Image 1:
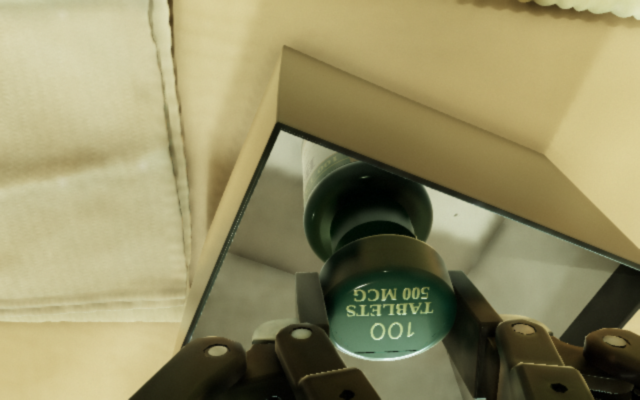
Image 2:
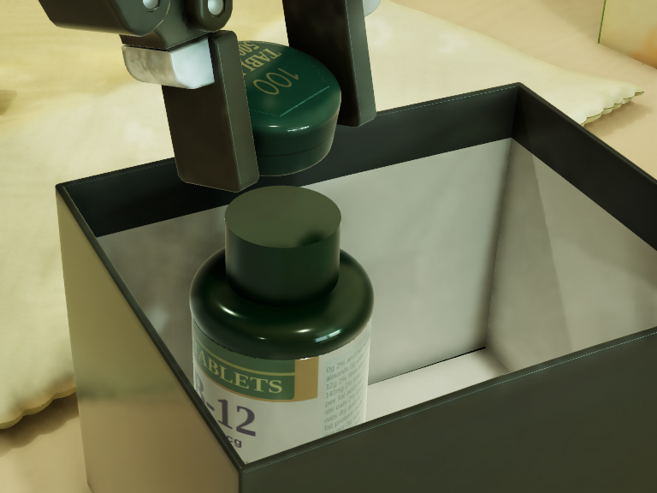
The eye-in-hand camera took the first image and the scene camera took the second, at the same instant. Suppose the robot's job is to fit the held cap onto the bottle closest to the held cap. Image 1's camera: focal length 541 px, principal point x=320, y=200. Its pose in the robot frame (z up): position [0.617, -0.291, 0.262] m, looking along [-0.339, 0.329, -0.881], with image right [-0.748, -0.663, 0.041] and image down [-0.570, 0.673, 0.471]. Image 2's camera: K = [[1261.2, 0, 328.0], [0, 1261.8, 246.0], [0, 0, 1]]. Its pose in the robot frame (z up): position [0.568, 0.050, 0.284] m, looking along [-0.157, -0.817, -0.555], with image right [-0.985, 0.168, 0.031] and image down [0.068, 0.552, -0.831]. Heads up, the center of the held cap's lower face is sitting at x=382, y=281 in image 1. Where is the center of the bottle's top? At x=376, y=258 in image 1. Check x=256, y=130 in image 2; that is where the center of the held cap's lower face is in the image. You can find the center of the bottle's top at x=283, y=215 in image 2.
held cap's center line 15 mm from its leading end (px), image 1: x=388, y=320
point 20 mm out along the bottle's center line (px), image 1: x=385, y=294
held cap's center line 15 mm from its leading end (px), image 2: x=263, y=81
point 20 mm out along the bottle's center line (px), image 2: x=283, y=149
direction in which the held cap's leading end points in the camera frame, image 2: [-0.15, 0.75, 0.64]
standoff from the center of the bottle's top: 0.023 m
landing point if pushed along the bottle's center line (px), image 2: x=256, y=208
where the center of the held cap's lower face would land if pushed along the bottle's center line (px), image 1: x=372, y=240
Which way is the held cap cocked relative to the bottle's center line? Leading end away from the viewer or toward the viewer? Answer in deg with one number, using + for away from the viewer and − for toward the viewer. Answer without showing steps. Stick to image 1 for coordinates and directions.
-9
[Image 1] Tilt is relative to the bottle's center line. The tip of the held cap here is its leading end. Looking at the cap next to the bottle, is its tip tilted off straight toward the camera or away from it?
Its tip is tilted off toward the camera.
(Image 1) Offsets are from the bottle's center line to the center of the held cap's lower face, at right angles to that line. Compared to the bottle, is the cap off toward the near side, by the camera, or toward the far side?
Toward the near side, 8 mm.
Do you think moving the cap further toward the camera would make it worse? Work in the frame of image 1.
Yes
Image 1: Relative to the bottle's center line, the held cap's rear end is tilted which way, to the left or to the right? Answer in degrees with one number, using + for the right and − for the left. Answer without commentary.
-3
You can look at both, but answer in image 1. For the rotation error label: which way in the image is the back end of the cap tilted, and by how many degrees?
Left, 3°
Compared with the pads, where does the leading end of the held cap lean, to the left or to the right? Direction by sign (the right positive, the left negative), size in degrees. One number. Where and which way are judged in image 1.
2
